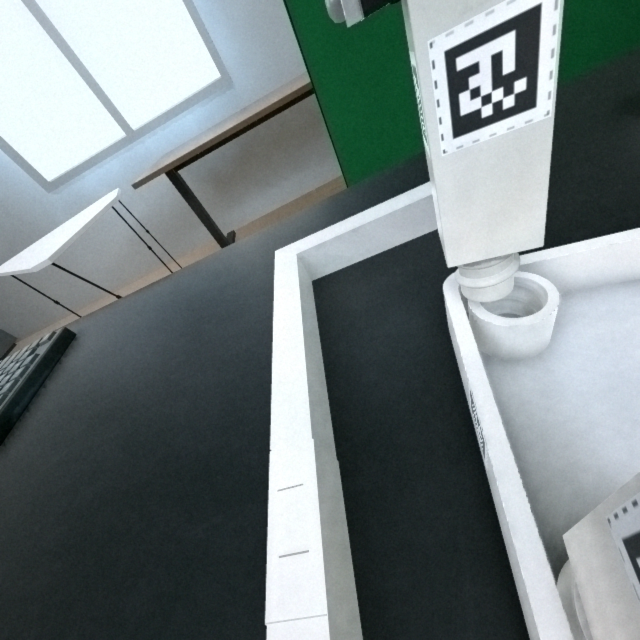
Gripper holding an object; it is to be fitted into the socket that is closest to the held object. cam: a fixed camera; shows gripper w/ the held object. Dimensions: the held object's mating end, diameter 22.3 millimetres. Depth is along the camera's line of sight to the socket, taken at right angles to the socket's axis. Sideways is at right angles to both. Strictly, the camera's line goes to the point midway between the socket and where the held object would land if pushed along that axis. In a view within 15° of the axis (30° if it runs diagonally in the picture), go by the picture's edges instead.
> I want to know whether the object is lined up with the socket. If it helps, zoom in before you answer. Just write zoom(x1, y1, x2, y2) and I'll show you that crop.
zoom(310, 100, 570, 360)
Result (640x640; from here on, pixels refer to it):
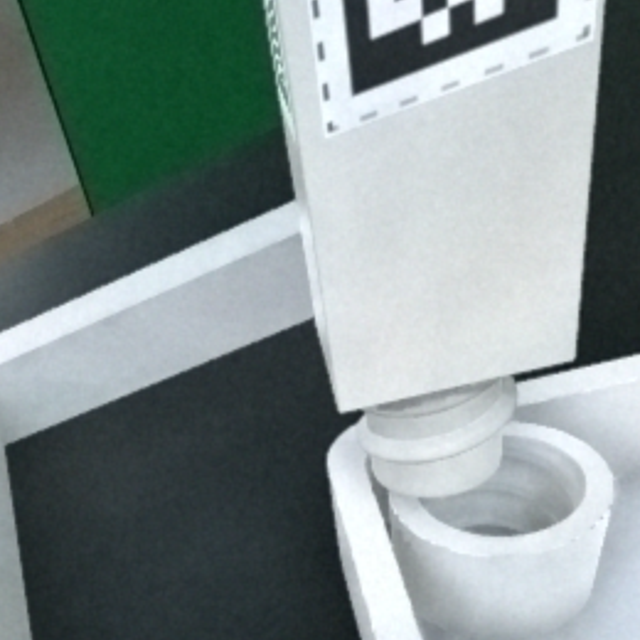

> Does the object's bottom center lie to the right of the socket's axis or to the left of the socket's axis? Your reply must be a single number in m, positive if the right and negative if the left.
-0.0096

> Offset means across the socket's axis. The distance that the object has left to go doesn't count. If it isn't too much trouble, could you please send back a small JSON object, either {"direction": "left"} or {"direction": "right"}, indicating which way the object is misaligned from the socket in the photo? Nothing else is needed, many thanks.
{"direction": "left"}

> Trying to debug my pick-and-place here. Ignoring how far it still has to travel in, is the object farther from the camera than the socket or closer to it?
Farther

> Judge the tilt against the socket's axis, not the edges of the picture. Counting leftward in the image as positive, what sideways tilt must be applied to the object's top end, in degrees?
-2.3°

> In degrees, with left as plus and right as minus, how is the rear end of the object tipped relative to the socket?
+2.3°

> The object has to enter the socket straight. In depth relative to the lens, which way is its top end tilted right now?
Away from the lens

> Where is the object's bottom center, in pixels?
(434, 464)

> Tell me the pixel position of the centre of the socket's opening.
(496, 483)

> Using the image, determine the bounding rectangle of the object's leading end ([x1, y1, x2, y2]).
[373, 431, 501, 501]

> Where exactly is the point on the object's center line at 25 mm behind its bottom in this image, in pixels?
(427, 344)

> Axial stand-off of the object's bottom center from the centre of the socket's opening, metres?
0.0021 m

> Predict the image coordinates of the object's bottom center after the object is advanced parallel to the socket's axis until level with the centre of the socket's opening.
(434, 472)

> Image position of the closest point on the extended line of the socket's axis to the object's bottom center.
(497, 475)
